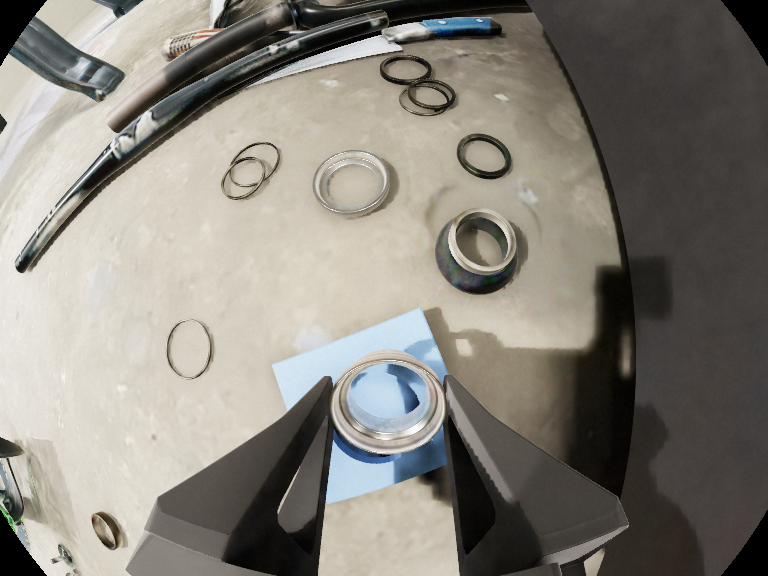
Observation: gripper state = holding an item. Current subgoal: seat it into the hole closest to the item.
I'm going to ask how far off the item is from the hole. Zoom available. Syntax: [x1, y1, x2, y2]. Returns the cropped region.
[290, 260, 570, 540]
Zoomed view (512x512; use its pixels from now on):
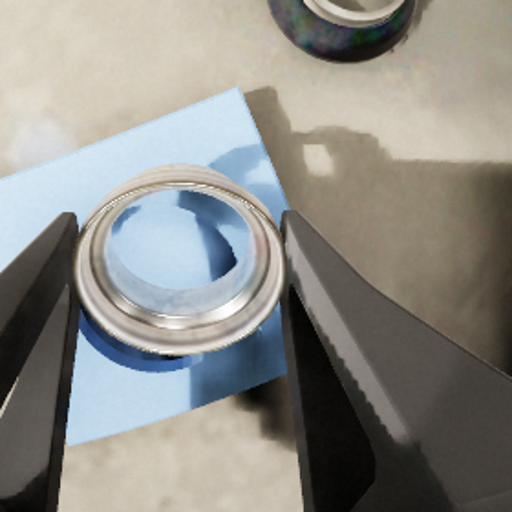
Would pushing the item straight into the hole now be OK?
No. Swing the item's tail end 26° up in the image, pivoting on its leading end. Shift the item 6.8 mm left and 16.4 mm down in the image. Then guide it straight in.
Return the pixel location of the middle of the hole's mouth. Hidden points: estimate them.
(154, 290)
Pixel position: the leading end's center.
(180, 232)
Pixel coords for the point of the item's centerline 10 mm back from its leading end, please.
(179, 257)
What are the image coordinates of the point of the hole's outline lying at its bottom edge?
(154, 372)
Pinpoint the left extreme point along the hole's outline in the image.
(67, 287)
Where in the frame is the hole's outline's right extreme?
(243, 289)
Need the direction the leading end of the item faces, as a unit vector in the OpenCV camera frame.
[0.02, -0.20, 0.98]
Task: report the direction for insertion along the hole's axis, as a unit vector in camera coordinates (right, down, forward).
[0.03, 0.25, 0.97]
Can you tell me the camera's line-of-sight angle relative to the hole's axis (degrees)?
11
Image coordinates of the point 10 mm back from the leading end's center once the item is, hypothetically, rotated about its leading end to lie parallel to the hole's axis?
(179, 236)
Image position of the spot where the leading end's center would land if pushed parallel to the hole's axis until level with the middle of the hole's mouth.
(181, 227)
